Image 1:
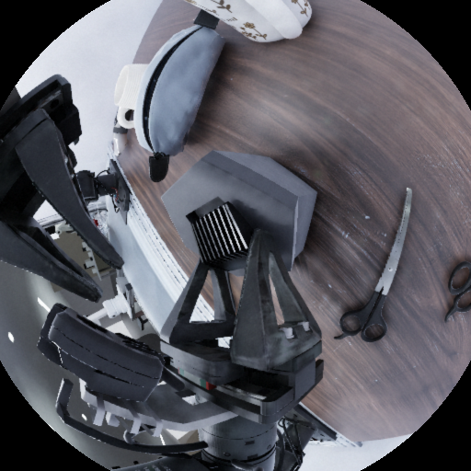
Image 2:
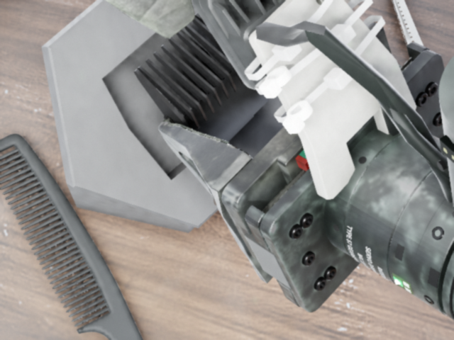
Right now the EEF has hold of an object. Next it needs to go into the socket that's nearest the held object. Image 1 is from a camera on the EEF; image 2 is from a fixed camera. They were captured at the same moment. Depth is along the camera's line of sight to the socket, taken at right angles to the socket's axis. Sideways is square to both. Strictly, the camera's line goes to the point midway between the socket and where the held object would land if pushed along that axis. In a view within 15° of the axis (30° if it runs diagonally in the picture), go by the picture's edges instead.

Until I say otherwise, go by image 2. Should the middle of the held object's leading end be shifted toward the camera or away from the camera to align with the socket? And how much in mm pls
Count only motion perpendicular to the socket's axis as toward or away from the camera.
8.9 mm toward

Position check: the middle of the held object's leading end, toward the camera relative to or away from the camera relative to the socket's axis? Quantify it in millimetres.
8.9 mm away
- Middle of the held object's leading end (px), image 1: (231, 238)
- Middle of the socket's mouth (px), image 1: (223, 234)
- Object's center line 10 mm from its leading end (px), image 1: (226, 247)
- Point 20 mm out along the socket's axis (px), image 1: (211, 252)
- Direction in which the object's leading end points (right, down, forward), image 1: [0.36, -0.64, 0.68]
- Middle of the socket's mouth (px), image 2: (177, 95)
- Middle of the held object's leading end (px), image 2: (200, 87)
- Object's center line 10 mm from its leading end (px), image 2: (209, 85)
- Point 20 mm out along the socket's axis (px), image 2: (191, 98)
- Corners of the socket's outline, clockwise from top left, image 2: (93, 85), (182, 9), (256, 105), (172, 181)
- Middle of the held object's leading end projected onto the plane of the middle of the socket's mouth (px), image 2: (197, 86)
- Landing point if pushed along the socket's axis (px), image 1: (234, 233)

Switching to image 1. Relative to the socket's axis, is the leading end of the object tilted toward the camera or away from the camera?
Away

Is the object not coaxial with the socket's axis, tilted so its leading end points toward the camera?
No

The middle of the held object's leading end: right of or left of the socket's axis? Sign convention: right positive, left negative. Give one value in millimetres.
7.2

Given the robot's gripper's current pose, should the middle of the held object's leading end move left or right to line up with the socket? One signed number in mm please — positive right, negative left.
-7.2
